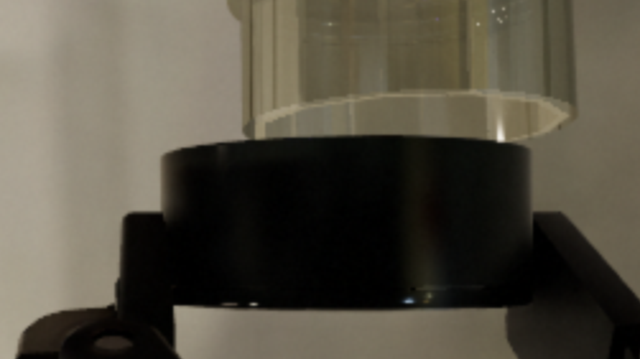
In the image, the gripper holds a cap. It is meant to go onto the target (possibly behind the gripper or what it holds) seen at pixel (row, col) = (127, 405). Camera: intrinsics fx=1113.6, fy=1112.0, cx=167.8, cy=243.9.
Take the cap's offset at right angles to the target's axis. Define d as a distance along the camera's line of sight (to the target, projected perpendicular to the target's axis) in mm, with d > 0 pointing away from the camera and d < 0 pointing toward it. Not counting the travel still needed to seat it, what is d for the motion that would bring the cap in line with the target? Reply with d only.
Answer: 8.9

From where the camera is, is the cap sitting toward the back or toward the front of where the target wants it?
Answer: front

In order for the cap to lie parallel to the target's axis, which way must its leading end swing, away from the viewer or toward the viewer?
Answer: away

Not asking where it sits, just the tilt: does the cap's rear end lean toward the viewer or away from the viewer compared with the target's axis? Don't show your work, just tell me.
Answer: away

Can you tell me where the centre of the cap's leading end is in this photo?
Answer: x=341, y=155

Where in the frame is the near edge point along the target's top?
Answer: x=409, y=92

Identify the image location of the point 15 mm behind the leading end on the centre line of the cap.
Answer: x=342, y=255

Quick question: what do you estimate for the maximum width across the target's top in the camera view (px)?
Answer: 317

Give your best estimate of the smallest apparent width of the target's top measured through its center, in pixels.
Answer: 61

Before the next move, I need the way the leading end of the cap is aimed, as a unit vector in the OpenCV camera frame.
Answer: [0.00, -1.00, 0.02]

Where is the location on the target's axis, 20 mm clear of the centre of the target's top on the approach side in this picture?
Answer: x=409, y=255

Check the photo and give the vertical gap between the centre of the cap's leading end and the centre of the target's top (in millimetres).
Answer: 5.5

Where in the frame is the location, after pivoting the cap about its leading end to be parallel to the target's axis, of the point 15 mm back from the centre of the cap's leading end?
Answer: x=343, y=255

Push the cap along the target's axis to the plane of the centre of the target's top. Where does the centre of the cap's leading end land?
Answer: x=340, y=119

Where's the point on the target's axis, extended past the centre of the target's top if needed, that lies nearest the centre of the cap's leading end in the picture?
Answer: x=406, y=162

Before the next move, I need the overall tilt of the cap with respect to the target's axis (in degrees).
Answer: 5
